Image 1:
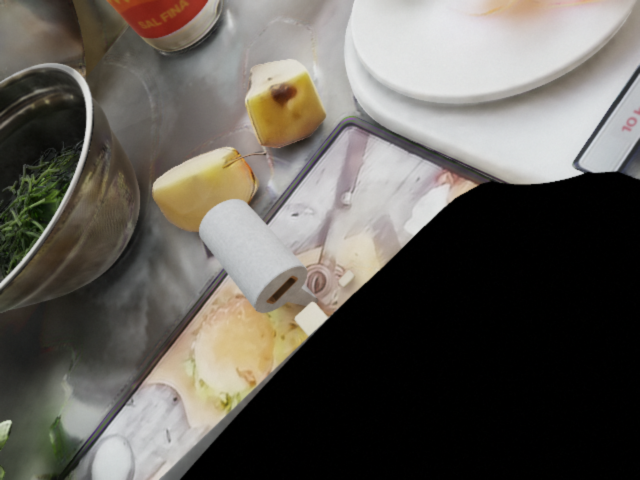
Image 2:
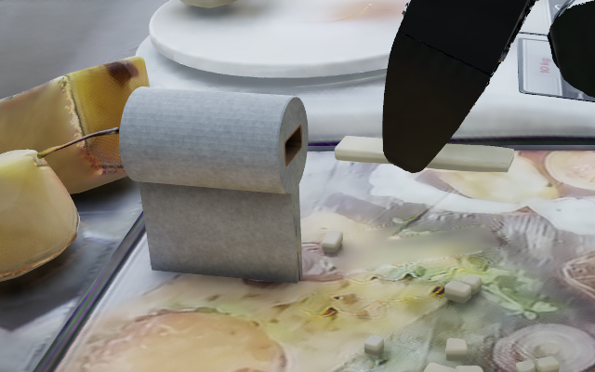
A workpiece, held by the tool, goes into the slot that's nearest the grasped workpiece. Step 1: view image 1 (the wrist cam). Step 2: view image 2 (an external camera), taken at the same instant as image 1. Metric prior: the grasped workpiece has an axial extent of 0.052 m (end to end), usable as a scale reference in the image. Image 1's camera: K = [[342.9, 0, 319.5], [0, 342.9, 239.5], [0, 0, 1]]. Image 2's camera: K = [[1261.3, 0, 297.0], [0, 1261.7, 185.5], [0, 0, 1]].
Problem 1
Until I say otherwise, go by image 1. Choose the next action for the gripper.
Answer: Shift the workpiece 2 mm left. Then push it straight in.

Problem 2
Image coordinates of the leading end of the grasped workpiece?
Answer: (303, 309)

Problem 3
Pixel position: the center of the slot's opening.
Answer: (282, 290)

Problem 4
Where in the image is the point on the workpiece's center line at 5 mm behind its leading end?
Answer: (310, 318)

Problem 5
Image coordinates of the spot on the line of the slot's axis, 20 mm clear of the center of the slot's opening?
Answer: (309, 322)

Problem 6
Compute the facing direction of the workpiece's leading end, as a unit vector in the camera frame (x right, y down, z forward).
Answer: [-0.63, -0.64, 0.44]

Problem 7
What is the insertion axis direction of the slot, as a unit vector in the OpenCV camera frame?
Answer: [-0.63, -0.63, 0.45]

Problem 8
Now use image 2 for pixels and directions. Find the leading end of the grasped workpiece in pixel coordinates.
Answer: (339, 147)

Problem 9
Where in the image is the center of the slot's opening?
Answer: (293, 145)

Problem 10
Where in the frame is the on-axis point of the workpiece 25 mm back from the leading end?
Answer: (420, 154)

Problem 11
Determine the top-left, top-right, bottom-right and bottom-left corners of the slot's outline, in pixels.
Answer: (300, 125), (301, 146), (286, 165), (285, 143)

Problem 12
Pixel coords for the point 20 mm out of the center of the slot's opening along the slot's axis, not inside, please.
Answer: (357, 149)

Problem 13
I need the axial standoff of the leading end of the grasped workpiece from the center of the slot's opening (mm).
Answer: 14

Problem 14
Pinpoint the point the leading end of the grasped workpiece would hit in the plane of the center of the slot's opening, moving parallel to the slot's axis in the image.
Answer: (295, 144)

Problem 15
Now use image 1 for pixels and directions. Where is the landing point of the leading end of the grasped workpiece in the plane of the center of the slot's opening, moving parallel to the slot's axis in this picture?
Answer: (285, 287)
